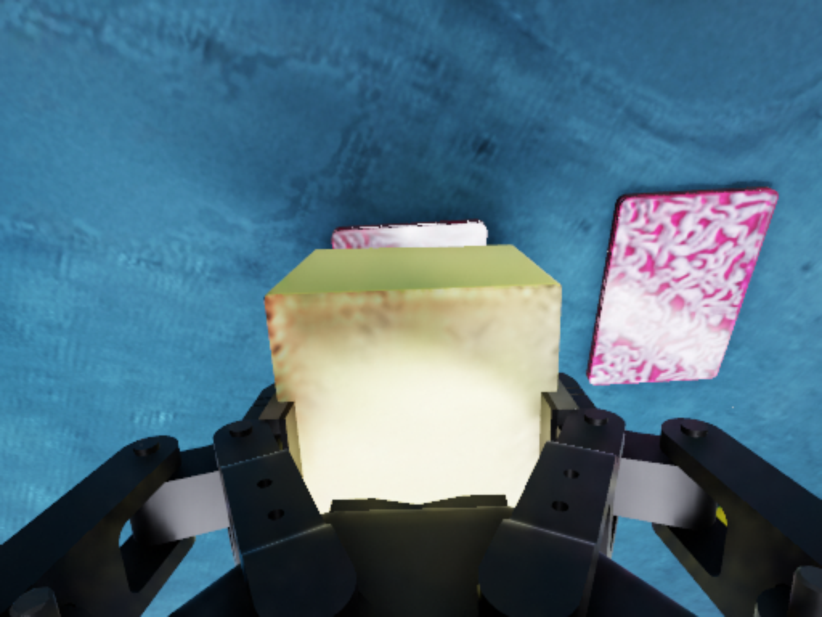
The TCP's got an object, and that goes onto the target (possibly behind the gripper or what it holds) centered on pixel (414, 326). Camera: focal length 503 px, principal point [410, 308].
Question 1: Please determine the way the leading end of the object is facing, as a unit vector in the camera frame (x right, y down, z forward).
[0.00, -0.28, 0.96]
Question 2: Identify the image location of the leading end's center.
[417, 343]
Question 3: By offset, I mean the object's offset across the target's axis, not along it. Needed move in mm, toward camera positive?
-3.8 mm
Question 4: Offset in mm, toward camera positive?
3.8 mm
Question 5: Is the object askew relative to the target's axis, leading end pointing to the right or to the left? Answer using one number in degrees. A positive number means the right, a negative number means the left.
1
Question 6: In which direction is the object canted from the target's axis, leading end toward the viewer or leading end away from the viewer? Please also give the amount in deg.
15° away
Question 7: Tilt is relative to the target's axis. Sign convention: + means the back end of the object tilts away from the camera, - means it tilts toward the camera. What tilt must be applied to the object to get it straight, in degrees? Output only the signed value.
+15
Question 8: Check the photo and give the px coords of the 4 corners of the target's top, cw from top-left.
[330, 230], [488, 222], [481, 403], [354, 409]
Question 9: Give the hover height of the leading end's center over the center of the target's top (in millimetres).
17.8
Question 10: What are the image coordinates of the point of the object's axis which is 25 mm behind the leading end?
[418, 369]
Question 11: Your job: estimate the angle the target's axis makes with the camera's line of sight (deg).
33
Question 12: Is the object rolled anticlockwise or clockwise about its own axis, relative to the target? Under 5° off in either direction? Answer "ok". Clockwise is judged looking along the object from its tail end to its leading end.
ok
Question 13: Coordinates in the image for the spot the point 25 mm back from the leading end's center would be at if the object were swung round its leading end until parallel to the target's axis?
[420, 386]
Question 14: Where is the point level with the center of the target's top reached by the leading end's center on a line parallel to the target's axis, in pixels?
[416, 318]
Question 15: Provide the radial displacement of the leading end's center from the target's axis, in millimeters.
4.0
